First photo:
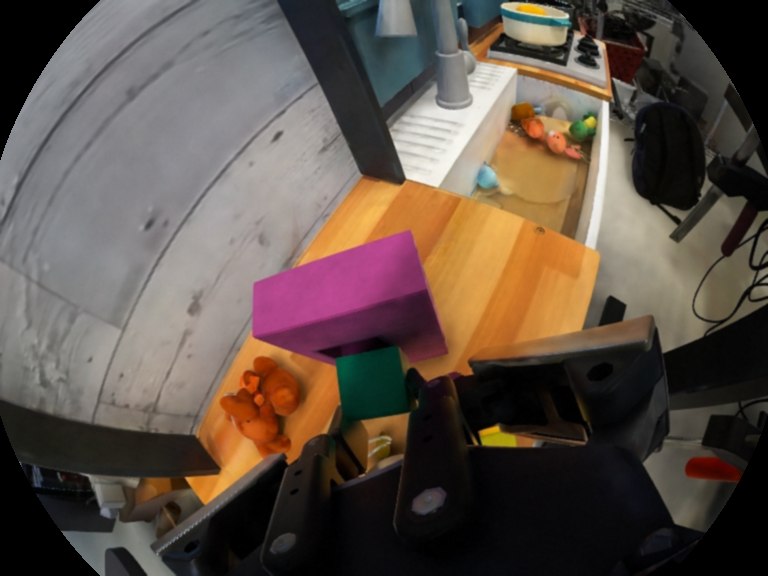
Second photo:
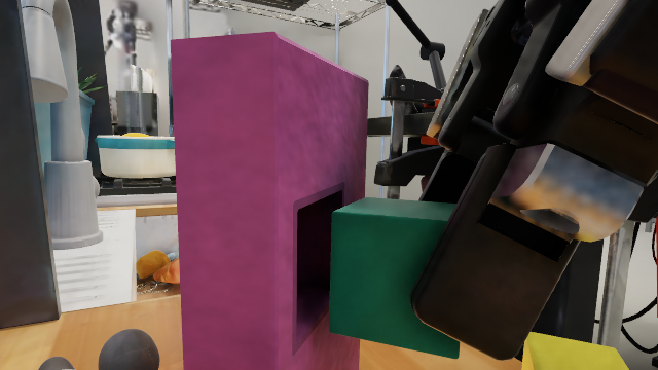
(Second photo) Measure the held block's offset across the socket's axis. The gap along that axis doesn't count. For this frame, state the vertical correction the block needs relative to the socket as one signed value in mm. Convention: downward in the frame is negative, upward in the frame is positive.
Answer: -1 mm
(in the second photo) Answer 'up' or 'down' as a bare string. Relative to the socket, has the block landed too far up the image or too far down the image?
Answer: up
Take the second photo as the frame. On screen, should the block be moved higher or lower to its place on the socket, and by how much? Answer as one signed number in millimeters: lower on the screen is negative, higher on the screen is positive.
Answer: -1 mm
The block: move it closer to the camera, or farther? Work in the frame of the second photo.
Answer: Closer
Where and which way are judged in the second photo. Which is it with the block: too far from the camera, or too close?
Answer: Too far from the camera, 7 mm.
